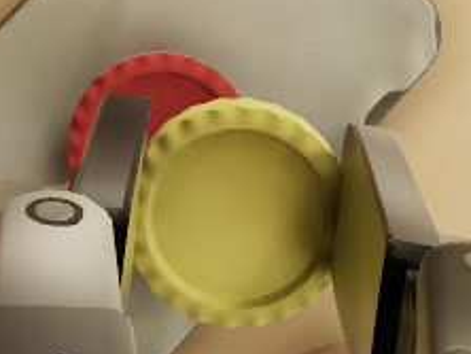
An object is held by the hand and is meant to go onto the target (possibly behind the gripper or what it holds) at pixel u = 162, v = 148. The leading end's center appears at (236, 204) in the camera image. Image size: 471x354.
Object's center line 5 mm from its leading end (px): (237, 217)
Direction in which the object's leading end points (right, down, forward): [0.02, -0.08, 1.00]
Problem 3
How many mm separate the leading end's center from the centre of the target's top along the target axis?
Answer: Can't tell exactly from nearly end-on: probably 20 to 39 mm. A side view would settle it.
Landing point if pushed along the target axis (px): (214, 174)
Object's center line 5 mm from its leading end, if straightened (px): (242, 211)
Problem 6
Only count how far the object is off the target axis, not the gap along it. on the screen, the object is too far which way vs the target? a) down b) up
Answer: a
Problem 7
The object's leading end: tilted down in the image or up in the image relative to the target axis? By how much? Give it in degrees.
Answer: 9° up
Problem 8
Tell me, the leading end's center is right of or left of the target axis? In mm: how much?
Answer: 8.9 mm right
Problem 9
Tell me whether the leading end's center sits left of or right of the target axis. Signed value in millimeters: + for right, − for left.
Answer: 8.9
